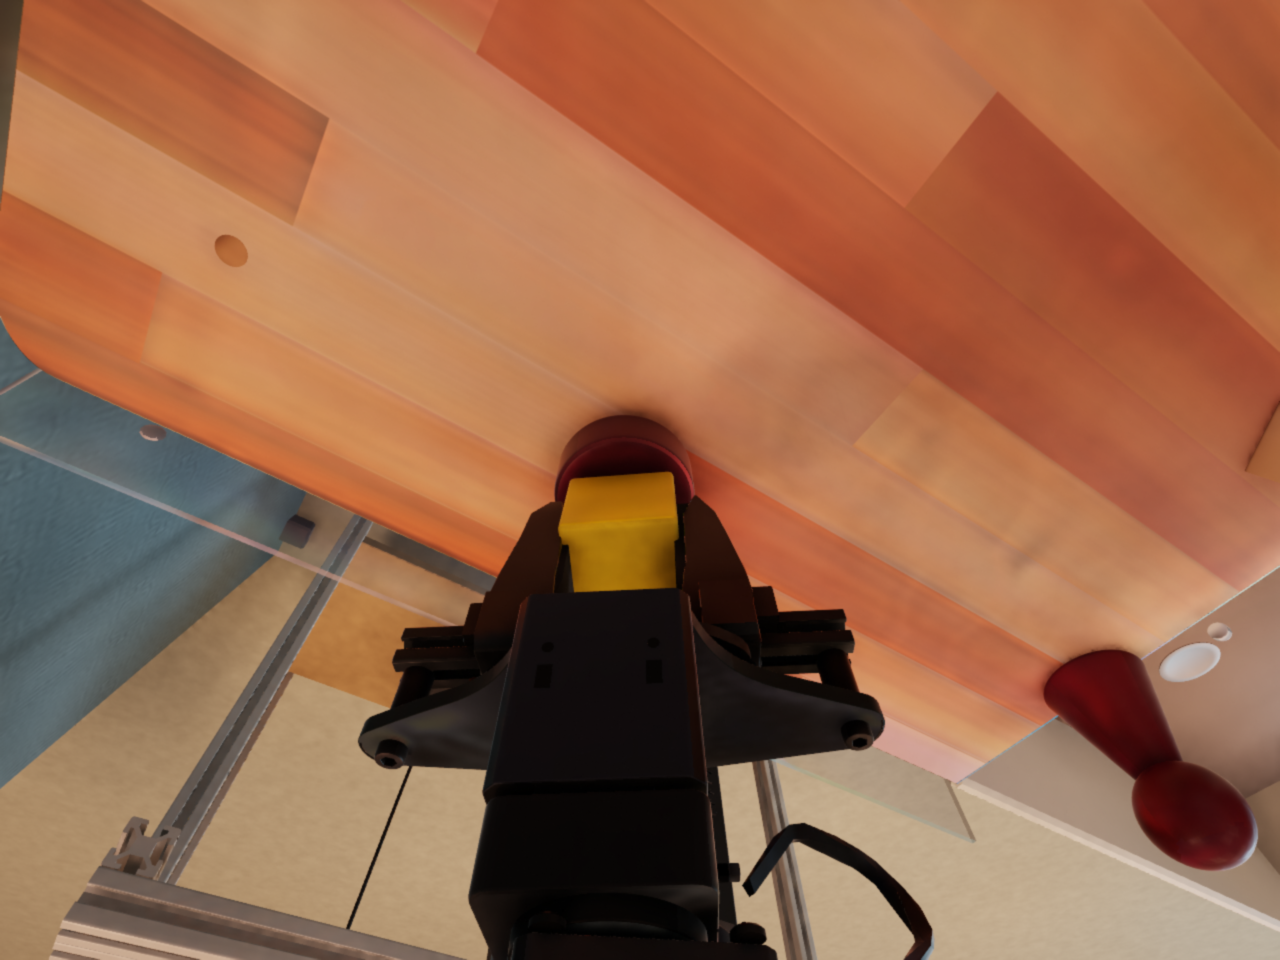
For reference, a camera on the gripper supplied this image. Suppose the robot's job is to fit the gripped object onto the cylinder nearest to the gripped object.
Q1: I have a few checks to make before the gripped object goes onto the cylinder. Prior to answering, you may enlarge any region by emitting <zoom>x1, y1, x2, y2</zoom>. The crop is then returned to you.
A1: <zoom>490, 370, 760, 640</zoom>
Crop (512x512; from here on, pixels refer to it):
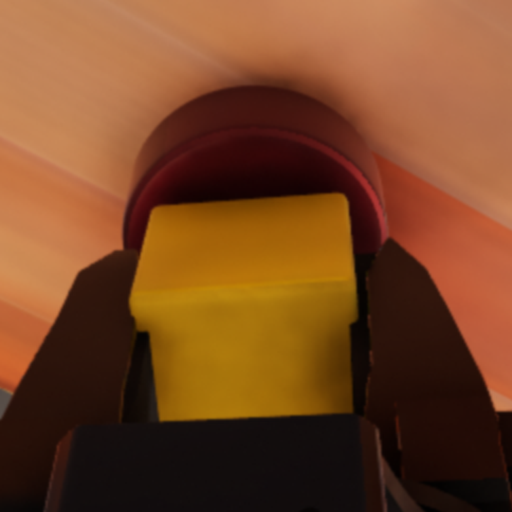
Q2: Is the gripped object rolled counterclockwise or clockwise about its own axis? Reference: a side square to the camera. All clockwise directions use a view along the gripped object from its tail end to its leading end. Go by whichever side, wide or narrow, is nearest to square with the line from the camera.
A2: counterclockwise
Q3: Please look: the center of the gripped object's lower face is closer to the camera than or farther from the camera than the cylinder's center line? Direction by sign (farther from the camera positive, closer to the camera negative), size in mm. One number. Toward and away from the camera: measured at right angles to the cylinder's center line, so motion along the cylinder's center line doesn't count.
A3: 3.1
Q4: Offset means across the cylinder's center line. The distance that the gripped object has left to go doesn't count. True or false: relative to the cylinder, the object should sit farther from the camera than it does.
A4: False
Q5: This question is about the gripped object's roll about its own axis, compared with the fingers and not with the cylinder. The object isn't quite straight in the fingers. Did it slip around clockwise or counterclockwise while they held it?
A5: It slipped around counterclockwise, 2 degrees.
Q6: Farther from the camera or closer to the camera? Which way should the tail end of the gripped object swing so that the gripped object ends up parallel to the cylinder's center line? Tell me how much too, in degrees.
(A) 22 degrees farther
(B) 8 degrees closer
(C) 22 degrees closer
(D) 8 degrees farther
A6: D
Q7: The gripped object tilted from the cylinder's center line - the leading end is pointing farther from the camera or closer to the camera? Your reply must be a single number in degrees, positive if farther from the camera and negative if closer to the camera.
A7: 8
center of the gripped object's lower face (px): (256, 281)
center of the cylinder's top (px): (255, 248)
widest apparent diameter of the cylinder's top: 262 px
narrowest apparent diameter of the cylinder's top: 218 px
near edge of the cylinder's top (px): (256, 131)
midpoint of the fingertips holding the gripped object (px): (254, 304)
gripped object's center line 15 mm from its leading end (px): (254, 329)
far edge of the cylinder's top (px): (253, 352)
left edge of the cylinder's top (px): (122, 246)
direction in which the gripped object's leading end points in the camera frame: [0.01, -0.41, 0.91]
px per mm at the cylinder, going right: 6.3
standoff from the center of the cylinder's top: 4.7 mm
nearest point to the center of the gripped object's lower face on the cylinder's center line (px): (254, 265)
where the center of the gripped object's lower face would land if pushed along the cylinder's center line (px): (257, 264)
